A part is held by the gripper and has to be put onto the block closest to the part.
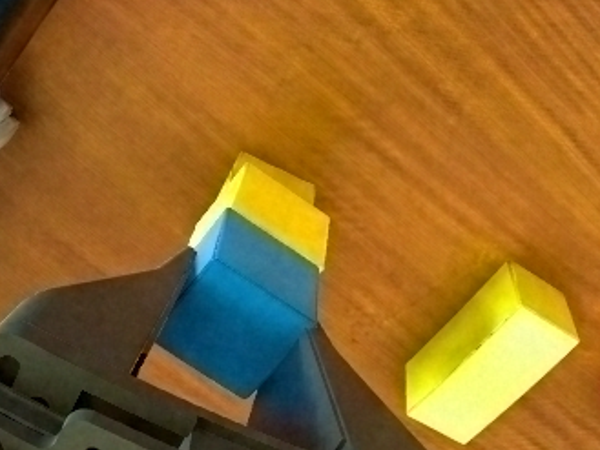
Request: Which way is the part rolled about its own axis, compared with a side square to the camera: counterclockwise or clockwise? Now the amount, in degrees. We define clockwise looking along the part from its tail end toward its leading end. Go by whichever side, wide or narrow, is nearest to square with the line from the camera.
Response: Clockwise, 24 degrees
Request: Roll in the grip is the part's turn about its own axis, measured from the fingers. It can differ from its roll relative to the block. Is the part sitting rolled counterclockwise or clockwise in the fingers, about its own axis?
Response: Clockwise
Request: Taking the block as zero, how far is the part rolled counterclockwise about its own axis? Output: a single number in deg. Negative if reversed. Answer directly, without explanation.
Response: -1
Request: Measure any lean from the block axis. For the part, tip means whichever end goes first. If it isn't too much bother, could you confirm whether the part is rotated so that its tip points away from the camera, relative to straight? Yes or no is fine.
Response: Yes
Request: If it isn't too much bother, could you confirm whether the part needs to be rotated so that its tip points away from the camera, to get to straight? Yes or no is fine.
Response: No
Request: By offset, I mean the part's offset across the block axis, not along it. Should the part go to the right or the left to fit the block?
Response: It should go to the right.
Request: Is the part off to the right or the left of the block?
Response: It's off to the left.
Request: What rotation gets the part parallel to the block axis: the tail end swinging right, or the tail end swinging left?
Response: Left
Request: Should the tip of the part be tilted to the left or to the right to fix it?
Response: The tip should be tilted to the right.
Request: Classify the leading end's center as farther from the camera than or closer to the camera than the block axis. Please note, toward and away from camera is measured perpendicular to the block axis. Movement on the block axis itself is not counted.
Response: Closer
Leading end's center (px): (243, 273)
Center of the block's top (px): (246, 273)
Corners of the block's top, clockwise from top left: (229, 205), (325, 269), (262, 335), (171, 276)
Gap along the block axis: 0.3 cm
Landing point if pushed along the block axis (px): (245, 267)
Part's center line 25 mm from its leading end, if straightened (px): (224, 331)
